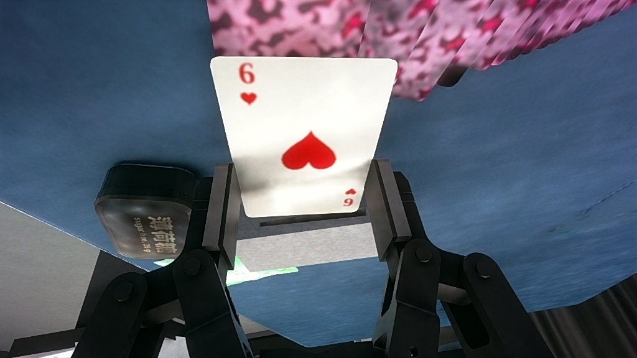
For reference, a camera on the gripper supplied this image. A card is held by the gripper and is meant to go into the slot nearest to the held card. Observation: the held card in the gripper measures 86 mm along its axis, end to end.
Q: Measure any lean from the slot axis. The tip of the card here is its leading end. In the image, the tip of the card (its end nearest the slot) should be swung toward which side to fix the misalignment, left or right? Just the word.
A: right
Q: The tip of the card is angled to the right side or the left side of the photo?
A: It is angled to the left side.
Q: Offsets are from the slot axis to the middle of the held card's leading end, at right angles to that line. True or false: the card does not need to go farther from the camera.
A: False
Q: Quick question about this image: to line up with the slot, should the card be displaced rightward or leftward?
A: It should be displaced rightward.
